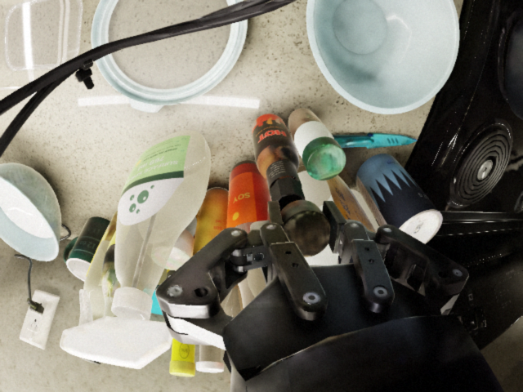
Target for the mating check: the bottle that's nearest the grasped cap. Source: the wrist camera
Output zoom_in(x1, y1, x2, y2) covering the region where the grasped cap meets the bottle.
zoom_in(240, 150, 360, 270)
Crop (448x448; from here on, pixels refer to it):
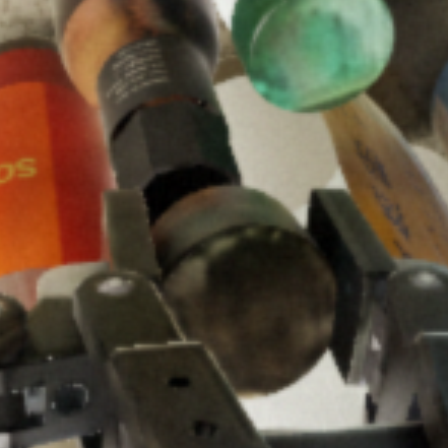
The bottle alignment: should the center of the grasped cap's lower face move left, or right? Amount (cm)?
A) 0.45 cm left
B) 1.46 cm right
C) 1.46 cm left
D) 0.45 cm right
A
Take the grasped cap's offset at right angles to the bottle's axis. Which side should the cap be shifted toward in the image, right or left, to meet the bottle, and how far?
Left, 4.5 mm
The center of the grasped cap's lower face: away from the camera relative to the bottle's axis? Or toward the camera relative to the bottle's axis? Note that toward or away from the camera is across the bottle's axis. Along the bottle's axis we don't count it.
Toward
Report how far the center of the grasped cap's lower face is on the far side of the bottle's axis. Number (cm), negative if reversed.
-0.58
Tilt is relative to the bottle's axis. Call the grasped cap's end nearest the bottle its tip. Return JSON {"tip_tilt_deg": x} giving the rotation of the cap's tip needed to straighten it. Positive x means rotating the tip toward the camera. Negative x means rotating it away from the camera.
{"tip_tilt_deg": 25.1}
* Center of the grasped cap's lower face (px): (224, 266)
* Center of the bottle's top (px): (186, 207)
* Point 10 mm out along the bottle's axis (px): (194, 238)
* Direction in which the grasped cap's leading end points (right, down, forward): [-0.01, -0.26, 0.96]
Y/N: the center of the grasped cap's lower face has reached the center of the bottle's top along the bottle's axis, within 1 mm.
No
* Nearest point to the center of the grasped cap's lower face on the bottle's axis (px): (207, 291)
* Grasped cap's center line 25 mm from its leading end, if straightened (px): (252, 367)
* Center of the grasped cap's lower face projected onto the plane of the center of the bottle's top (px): (201, 183)
